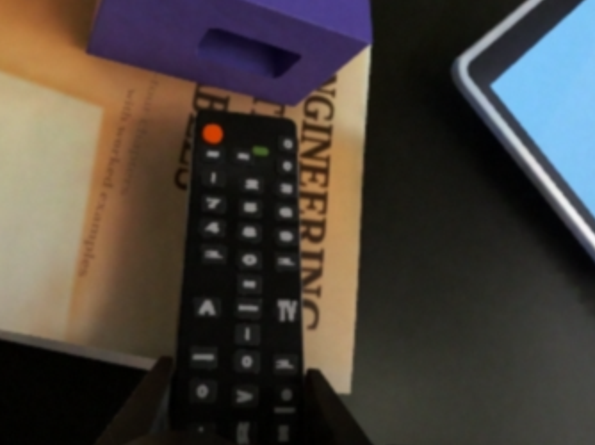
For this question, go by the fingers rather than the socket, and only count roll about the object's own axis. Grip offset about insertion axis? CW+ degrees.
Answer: +7.5°
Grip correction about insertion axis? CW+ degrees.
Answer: -7.5°
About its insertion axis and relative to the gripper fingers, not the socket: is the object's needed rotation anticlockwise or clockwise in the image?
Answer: anticlockwise
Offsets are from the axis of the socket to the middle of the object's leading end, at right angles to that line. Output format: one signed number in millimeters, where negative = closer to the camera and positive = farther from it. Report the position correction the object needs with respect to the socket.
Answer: -3.2
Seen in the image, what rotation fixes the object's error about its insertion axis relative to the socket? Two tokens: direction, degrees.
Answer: clockwise 11.6
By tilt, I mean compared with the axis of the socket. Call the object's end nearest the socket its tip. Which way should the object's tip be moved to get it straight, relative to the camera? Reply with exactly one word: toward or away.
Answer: away
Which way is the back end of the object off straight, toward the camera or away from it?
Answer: Away from the camera, by 3.8°.
